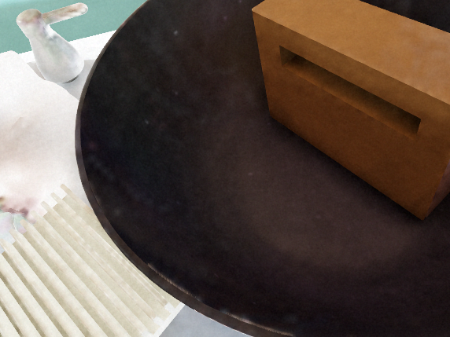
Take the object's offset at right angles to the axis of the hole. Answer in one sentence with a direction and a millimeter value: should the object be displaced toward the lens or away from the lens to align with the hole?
It should be displaced 5 mm toward the lens.
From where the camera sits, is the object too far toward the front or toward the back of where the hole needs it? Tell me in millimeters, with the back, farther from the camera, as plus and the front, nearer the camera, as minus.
+5 mm
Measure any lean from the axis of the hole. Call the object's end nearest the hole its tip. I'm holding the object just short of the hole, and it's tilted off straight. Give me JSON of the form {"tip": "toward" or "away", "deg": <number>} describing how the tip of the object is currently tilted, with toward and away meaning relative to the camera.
{"tip": "away", "deg": 5}
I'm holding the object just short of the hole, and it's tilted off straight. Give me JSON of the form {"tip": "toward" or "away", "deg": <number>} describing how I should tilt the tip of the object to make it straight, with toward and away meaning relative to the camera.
{"tip": "toward", "deg": 5}
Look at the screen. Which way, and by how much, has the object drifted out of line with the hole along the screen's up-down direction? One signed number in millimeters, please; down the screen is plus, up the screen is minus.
-8 mm
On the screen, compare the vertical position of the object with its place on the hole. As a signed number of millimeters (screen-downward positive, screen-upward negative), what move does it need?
+8 mm
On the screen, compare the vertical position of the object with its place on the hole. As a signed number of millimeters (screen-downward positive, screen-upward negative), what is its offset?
-8 mm
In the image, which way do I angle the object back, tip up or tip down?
Tip down
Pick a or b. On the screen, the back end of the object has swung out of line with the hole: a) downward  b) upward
a
